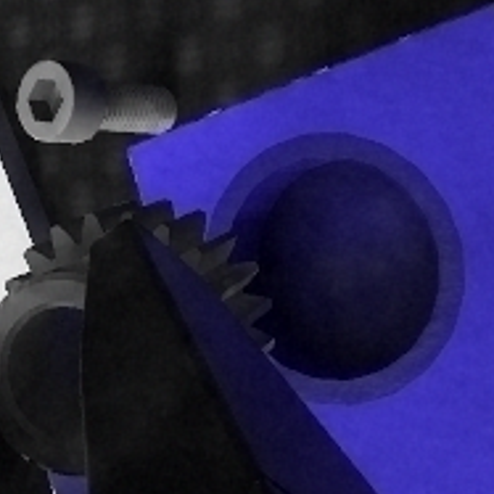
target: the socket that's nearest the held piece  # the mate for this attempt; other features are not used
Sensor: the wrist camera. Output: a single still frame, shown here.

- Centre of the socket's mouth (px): (328, 266)
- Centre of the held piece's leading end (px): (155, 320)
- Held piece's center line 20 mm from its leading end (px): (68, 373)
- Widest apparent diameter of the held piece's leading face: 249 px
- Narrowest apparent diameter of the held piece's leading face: 223 px
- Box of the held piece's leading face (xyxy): [46, 199, 273, 442]
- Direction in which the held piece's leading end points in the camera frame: [0.34, 0.03, 0.94]
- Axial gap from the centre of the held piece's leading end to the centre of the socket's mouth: 32.0 mm
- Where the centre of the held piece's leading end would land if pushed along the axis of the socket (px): (266, 294)
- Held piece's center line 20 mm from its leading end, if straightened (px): (52, 344)

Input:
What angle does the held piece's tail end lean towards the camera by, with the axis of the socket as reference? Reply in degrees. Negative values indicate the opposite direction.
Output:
2.3

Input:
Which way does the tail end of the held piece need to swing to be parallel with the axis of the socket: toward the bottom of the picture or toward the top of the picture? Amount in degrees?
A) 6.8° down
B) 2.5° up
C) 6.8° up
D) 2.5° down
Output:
C

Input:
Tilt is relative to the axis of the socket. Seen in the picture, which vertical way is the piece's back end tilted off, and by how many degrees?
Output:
Down, 6.8°

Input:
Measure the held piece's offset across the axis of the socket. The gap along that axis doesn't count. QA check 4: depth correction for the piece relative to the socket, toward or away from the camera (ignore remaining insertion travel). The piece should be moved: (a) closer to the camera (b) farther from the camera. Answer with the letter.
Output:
a

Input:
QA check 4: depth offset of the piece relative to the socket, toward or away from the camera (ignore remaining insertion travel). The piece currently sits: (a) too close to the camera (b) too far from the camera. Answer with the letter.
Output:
b
